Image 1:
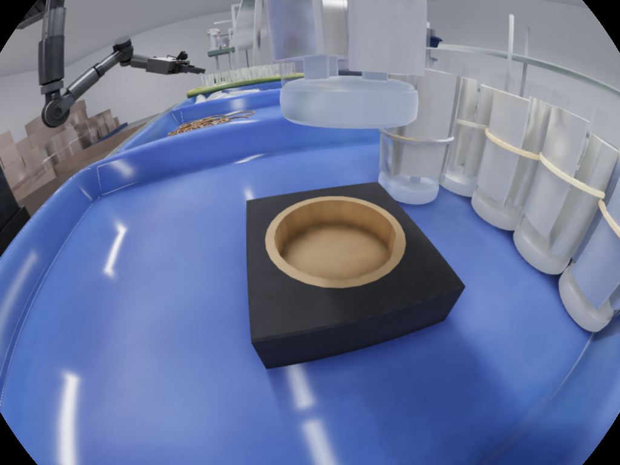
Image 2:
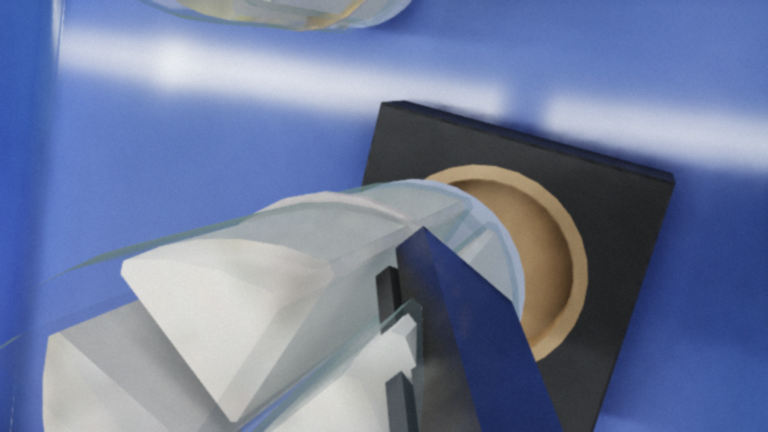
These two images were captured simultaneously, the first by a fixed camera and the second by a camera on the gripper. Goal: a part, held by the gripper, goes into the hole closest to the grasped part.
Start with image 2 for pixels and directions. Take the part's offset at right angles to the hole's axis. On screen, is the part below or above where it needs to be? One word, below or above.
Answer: above
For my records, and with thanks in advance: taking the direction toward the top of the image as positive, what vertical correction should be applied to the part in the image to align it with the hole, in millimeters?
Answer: -6.0 mm
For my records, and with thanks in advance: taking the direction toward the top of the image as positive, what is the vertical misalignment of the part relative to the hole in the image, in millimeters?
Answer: +6.0 mm
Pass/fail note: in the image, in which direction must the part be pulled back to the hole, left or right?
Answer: Right
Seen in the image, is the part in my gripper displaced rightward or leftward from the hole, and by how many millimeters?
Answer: Leftward, 3.0 mm
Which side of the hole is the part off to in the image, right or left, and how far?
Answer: Left, 3.0 mm
